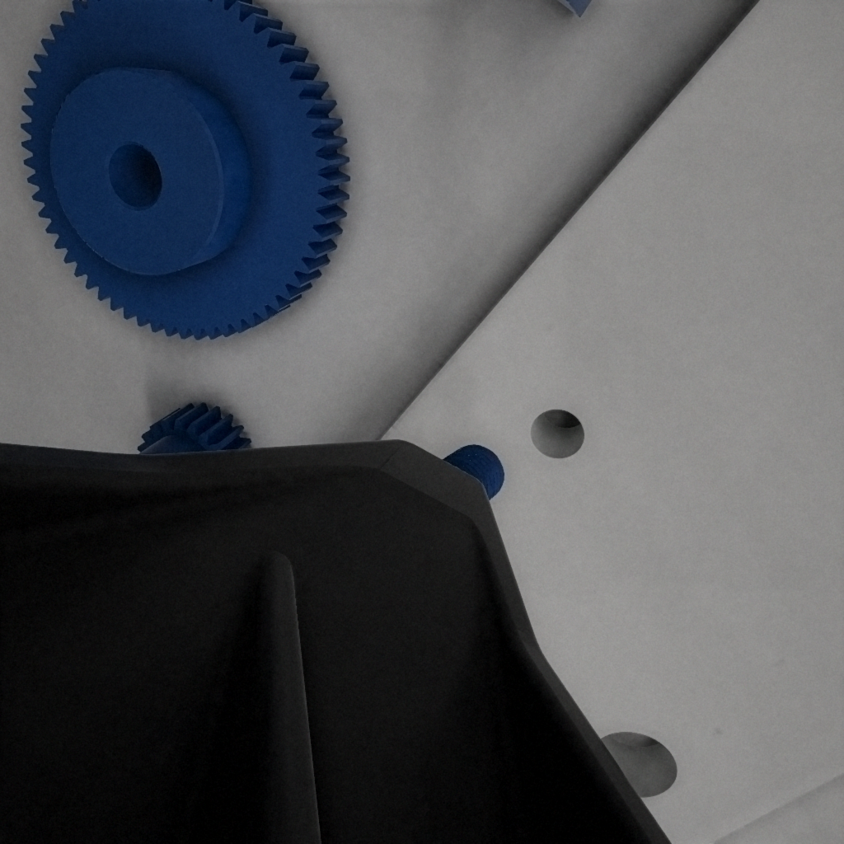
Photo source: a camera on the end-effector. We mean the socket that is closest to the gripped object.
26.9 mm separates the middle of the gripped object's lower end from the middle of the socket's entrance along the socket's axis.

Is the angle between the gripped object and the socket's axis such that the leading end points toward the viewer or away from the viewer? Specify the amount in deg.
4° away
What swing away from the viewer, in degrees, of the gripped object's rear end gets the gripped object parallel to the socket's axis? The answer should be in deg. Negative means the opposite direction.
4
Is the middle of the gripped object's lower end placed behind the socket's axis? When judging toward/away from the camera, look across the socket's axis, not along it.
No
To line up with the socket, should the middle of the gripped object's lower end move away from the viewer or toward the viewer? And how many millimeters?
2 mm away
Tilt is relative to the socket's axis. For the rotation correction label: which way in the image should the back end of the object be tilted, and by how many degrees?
Right, 12°
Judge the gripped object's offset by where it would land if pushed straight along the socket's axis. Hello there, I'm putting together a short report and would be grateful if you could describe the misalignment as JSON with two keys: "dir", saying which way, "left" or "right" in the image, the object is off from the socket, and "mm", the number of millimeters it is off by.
{"dir": "left", "mm": 9}
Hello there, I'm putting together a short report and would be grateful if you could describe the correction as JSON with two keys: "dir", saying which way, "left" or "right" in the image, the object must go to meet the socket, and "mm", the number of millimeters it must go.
{"dir": "right", "mm": 9}
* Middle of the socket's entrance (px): (557, 434)
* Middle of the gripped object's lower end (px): (477, 472)
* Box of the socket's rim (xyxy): [531, 410, 583, 458]
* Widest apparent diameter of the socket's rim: 53 px
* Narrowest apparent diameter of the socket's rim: 48 px
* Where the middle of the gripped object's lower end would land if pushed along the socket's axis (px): (509, 405)
